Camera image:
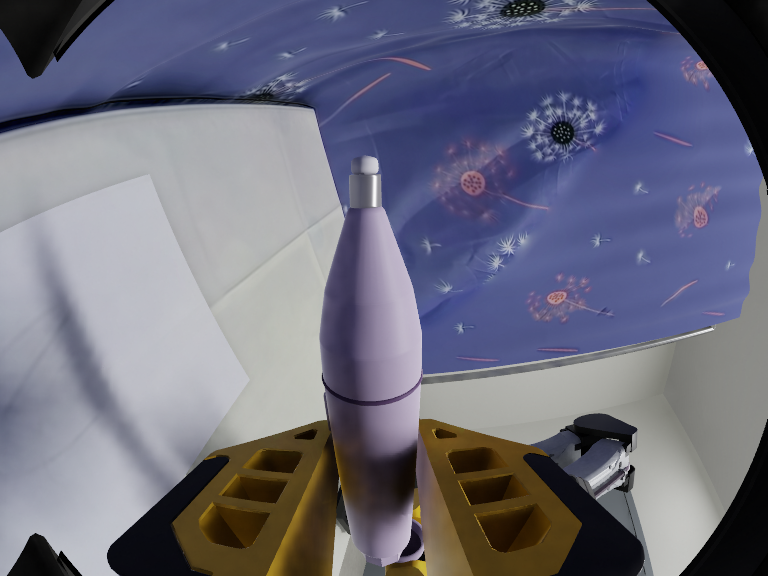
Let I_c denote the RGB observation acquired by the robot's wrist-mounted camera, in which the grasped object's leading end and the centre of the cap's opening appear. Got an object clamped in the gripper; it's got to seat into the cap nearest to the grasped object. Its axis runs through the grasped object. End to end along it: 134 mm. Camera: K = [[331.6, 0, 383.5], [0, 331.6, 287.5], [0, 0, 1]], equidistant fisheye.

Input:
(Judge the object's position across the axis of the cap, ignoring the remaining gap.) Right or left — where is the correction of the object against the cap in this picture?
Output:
Right
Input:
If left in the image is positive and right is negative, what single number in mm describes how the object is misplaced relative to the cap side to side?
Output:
+7.9 mm
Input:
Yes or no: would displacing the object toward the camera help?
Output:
No
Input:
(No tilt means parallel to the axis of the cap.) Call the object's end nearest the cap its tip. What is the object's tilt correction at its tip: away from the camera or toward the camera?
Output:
The tip needs 10° away from the camera.
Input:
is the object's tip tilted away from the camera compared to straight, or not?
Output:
no
